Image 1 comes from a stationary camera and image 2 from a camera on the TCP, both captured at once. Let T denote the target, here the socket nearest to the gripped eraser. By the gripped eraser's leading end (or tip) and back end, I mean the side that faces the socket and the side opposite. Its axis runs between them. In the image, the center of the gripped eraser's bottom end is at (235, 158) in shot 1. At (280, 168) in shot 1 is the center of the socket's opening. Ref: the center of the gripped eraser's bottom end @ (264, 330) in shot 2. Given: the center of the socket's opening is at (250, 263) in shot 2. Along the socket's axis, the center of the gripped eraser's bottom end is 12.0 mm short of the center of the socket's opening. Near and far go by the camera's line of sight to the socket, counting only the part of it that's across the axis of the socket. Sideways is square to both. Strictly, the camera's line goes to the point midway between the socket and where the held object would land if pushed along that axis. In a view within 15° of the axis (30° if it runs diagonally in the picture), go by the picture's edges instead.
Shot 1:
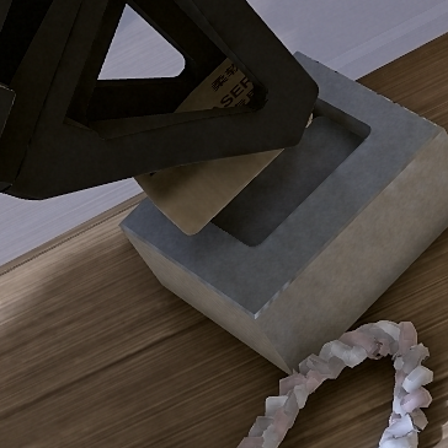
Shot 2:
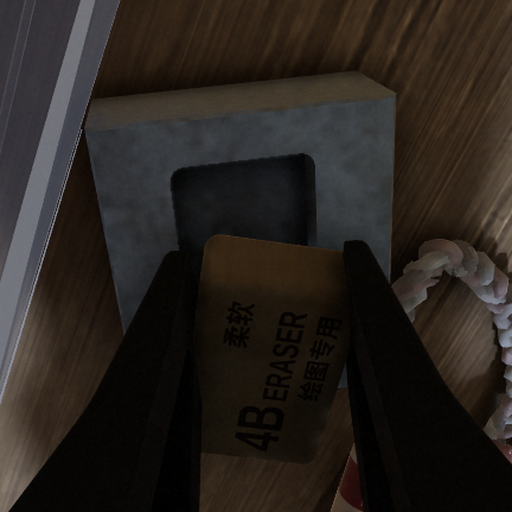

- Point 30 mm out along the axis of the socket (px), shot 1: (226, 81)
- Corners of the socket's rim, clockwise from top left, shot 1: (187, 206), (305, 90), (375, 129), (254, 250)
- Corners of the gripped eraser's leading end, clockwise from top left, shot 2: (207, 228), (357, 249), (310, 413), (185, 398)
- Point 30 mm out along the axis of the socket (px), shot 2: (281, 347)
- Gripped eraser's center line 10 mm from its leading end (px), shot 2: (264, 368)
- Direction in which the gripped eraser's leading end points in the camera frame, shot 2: [0.02, -0.59, 0.80]
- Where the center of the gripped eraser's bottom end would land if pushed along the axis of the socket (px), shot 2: (253, 299)
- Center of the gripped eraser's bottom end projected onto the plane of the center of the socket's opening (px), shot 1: (257, 191)

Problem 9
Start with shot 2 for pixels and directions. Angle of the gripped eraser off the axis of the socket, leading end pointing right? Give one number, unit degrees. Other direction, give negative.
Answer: +12

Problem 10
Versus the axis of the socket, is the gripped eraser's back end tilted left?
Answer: Yes

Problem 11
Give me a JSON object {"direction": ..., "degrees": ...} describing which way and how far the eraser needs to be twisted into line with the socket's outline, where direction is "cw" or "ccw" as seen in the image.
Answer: {"direction": "ccw", "degrees": 12}

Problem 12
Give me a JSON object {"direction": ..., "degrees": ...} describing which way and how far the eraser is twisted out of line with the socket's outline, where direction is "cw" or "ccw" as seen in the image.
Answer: {"direction": "cw", "degrees": 12}

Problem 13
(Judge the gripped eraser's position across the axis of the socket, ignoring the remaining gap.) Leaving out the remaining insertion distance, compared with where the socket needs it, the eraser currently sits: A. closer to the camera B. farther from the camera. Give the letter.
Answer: B

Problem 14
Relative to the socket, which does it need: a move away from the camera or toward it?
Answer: toward

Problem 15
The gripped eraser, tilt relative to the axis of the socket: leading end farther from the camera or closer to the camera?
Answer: Closer

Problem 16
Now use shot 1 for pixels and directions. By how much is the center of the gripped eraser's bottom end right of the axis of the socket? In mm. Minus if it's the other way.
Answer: -7
